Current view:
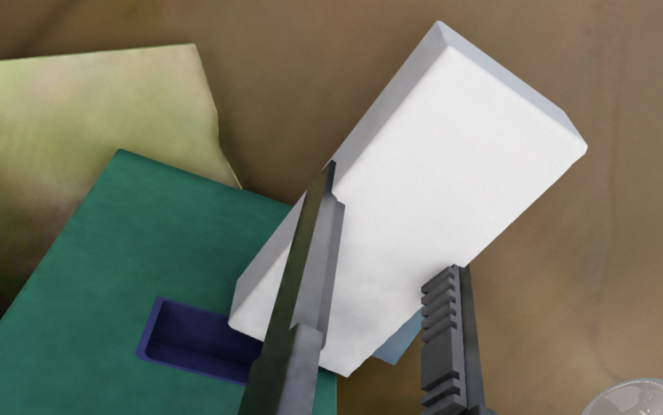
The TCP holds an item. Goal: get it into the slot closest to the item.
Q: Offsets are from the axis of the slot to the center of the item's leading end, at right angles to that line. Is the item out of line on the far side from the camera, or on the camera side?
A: On the far side from the camera, 11.6 mm.
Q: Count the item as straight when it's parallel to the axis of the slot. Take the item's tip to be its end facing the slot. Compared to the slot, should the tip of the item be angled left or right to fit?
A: Right.
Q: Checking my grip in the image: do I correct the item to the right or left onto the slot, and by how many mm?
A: Left, 14.3 mm
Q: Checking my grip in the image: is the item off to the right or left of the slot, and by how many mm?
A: Right, 14.3 mm
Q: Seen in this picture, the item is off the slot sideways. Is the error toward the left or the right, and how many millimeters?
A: Toward the right, 14.3 mm
